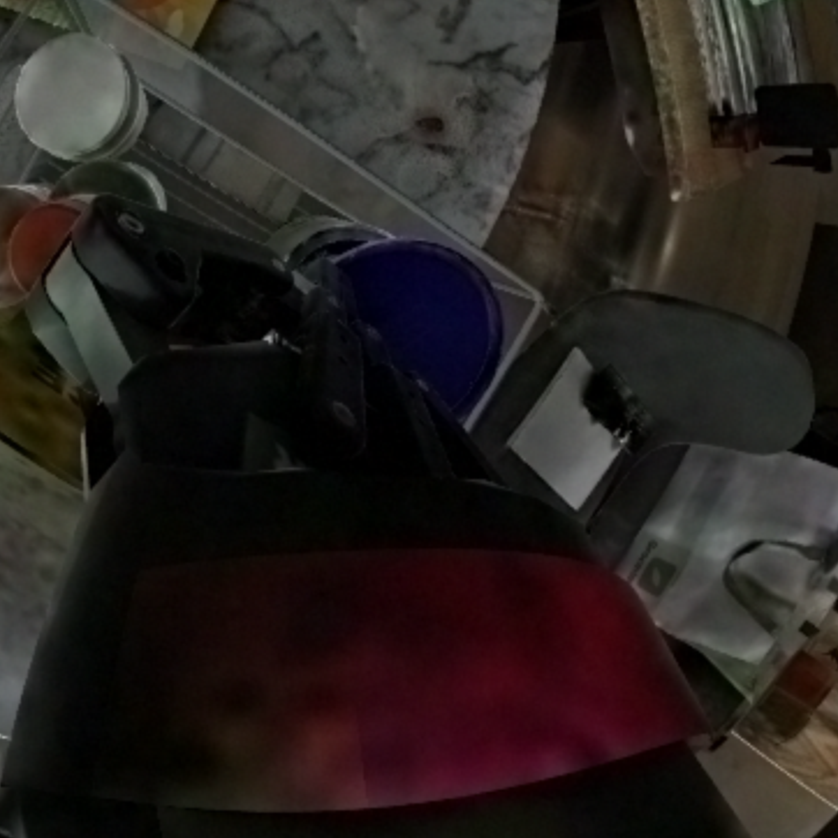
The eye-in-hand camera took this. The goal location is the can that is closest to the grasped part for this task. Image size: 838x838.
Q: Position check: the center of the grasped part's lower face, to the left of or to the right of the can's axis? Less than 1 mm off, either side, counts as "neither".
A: Left

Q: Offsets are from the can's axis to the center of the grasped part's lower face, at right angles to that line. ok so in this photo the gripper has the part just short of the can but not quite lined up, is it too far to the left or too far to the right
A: too far to the left

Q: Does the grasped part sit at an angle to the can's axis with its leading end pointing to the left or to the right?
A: Right

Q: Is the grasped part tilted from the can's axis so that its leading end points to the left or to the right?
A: Right

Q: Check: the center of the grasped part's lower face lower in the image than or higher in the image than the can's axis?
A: Higher

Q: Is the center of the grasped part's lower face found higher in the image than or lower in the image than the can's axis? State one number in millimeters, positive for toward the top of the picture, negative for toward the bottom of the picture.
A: 3.4

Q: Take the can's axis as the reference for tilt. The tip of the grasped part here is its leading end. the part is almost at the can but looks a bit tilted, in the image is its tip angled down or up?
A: its tip is angled up.

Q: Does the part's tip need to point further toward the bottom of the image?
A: Yes

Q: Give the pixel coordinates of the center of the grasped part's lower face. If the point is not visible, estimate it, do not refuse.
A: [392, 346]

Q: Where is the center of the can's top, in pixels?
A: [350, 308]

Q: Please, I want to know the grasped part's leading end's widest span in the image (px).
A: 223 px

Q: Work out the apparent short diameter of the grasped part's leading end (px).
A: 192 px

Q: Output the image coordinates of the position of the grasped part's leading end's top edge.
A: [396, 236]

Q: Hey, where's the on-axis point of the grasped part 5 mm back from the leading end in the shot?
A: [396, 352]

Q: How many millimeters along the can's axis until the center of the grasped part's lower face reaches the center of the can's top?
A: Can't tell exactly at this size: probably 60 to 87 mm. A closer look would help.

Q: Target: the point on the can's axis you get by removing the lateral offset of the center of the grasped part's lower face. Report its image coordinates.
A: [410, 352]

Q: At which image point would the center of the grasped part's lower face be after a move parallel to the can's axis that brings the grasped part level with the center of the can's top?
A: [335, 303]
